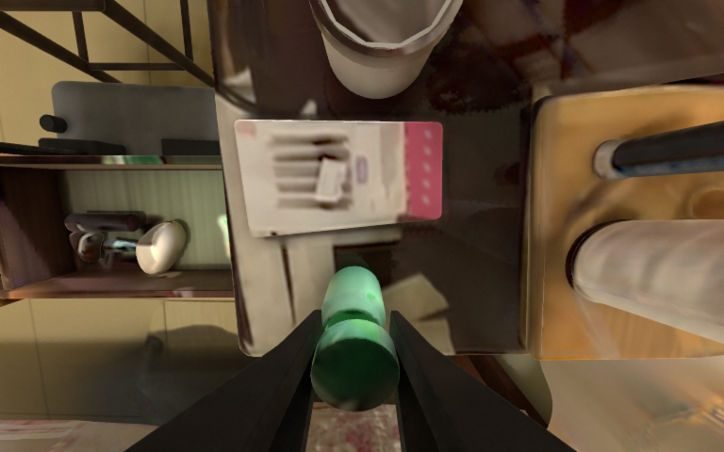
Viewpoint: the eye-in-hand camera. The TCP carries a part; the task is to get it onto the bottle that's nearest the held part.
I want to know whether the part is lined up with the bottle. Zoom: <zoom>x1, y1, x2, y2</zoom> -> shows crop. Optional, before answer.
<zoom>310, 280, 440, 410</zoom>
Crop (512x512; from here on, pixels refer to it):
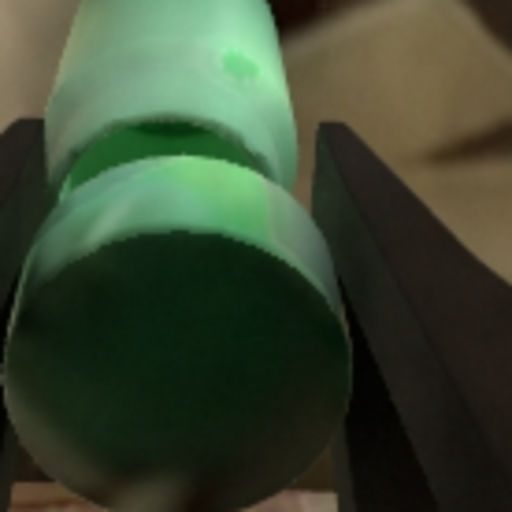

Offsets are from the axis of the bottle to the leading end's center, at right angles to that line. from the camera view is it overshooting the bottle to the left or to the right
to the right

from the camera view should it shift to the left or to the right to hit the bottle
to the left

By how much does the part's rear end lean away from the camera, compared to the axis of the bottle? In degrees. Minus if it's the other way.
5

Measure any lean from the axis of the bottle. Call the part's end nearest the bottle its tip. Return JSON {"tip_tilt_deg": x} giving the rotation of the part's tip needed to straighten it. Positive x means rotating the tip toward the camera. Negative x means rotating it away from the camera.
{"tip_tilt_deg": -5}

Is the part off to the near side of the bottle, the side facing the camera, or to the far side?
far

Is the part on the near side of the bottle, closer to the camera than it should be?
No

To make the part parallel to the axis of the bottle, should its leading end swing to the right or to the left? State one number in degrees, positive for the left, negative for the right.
-1
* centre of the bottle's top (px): (164, 224)
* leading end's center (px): (178, 291)
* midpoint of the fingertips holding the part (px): (180, 164)
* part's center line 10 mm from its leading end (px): (178, 375)
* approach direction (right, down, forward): [-0.01, -0.15, 0.99]
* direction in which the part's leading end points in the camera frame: [-0.02, -0.23, 0.97]

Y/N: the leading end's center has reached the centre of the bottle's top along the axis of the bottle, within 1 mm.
no
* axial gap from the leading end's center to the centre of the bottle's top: 8.6 mm
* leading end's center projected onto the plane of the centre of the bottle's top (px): (179, 238)
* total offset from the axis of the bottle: 2.2 mm
